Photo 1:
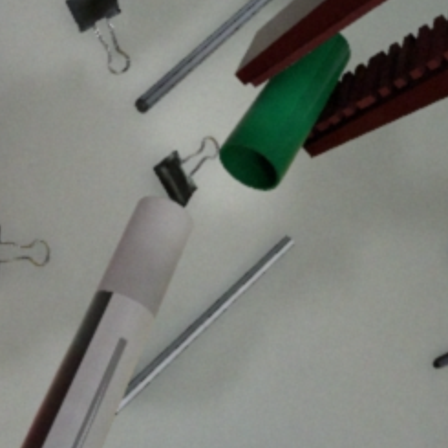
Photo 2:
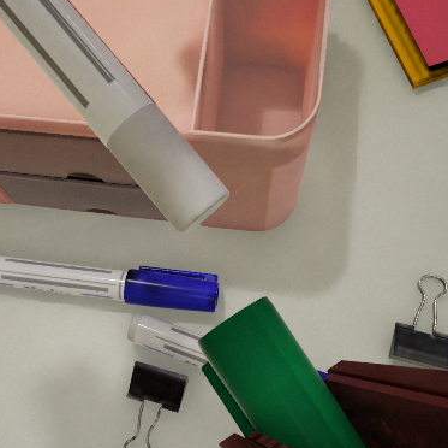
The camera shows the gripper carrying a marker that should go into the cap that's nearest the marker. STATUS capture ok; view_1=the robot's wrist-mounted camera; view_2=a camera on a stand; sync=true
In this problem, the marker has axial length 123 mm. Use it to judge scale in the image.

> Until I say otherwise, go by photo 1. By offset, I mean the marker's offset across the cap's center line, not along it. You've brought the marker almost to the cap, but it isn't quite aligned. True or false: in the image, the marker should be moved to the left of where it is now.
False
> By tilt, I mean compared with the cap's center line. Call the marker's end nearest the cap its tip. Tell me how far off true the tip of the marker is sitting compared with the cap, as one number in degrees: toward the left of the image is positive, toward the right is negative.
9°
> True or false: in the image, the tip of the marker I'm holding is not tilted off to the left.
False
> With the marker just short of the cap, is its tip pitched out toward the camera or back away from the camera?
Back away from the camera
